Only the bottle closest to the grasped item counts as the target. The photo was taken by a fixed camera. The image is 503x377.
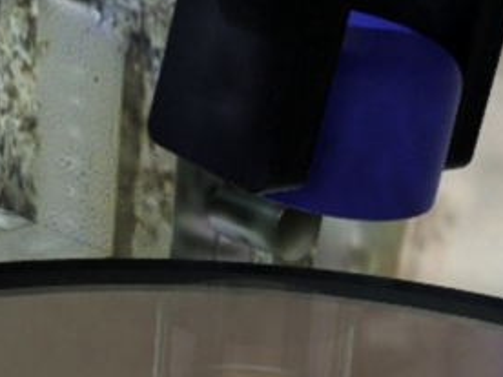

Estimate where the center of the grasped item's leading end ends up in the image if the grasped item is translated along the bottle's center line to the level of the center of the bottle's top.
(308, 291)

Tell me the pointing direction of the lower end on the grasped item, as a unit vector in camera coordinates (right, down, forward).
[-0.22, 0.92, 0.32]

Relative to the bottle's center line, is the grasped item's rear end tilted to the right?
yes

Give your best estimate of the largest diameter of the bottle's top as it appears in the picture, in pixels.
196

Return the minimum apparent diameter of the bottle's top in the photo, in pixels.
66

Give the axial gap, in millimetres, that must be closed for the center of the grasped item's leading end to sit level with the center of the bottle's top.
16.3 mm

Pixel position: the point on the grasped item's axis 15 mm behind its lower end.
(344, 68)

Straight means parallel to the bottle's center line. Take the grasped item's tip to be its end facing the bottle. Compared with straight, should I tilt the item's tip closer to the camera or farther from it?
Closer to the camera.

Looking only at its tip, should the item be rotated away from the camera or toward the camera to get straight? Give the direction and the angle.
Toward the camera, 4°

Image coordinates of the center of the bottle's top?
(256, 311)

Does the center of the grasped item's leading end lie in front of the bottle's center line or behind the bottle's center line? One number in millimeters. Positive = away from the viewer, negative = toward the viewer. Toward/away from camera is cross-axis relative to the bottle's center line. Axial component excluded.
9.5

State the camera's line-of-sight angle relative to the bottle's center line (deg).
70
